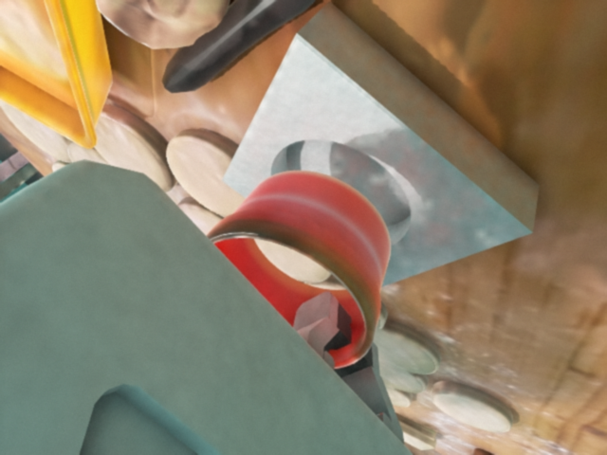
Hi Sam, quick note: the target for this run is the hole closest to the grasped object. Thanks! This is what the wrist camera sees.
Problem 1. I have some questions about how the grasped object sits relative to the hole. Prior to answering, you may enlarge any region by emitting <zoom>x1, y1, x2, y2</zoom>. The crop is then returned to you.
<zoom>170, 40, 510, 380</zoom>
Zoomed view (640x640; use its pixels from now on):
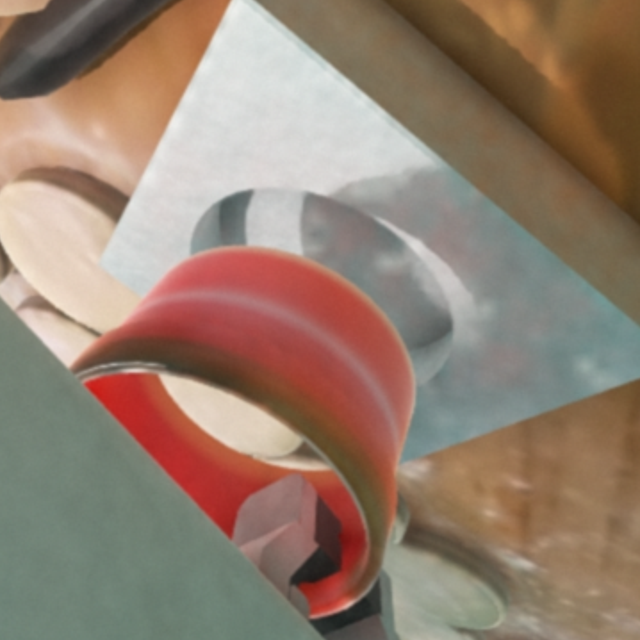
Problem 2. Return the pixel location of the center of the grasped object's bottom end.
[271, 371]
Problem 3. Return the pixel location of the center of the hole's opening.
[312, 304]
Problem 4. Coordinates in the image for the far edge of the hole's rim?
[275, 369]
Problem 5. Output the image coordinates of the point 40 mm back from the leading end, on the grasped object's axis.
[199, 504]
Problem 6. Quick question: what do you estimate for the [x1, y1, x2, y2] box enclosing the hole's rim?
[189, 188, 453, 395]
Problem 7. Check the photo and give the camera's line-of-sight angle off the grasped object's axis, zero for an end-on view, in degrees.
45°
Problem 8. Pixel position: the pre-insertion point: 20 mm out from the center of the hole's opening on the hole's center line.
[279, 363]
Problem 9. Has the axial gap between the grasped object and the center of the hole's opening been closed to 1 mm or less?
no
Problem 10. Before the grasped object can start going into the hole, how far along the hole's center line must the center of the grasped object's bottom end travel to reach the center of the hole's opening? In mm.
23.5 mm
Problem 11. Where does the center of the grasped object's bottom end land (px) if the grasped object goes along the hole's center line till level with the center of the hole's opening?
[311, 301]
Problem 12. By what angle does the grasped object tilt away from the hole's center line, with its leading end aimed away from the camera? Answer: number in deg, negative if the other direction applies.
14
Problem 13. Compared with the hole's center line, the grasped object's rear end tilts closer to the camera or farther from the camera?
closer
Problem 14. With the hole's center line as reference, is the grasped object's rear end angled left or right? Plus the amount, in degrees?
right, 1°
